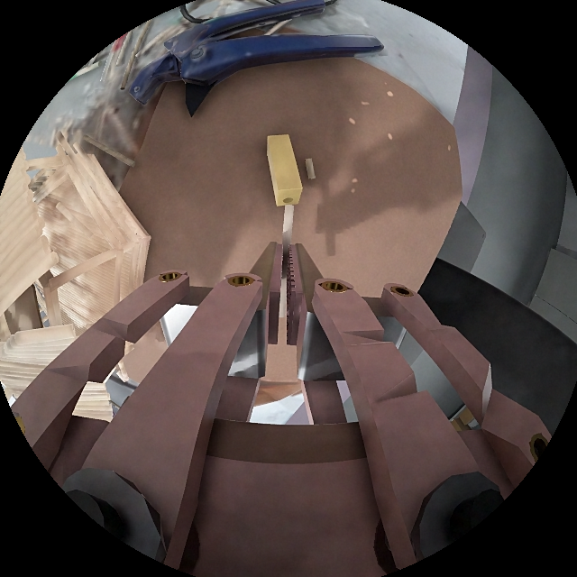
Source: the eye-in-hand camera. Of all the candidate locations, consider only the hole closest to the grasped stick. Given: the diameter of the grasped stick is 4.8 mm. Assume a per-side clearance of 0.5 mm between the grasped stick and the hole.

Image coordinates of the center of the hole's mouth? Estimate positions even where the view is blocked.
(288, 200)

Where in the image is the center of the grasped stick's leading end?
(289, 205)

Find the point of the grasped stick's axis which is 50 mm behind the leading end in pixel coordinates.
(282, 295)

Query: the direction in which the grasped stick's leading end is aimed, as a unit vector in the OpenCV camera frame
[0.08, -0.99, -0.14]

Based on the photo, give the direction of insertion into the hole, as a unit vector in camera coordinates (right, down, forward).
[-0.17, -0.98, 0.08]

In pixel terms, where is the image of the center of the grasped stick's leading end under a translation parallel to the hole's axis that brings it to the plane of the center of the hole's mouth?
(288, 200)

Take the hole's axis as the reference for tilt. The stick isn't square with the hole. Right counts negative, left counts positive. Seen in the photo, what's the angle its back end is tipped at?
15°

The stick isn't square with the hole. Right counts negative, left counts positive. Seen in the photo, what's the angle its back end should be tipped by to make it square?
-15°

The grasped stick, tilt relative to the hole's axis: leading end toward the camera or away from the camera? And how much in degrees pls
toward, 11°

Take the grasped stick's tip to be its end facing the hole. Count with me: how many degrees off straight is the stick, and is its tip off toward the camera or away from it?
11 degrees, toward the camera.
